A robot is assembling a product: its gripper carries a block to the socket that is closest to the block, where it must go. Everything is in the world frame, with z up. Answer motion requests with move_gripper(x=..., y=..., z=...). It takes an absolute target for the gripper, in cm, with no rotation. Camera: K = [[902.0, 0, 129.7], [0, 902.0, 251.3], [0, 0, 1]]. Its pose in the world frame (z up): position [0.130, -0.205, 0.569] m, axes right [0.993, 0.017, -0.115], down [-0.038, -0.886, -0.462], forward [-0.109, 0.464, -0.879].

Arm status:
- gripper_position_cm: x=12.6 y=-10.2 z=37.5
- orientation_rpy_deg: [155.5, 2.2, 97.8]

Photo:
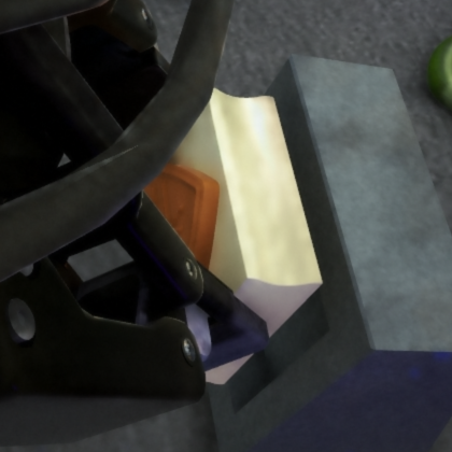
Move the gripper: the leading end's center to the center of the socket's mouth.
move_gripper(x=12.8, y=-10.3, z=35.6)
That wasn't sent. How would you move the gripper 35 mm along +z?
move_gripper(x=12.6, y=-10.2, z=41.0)
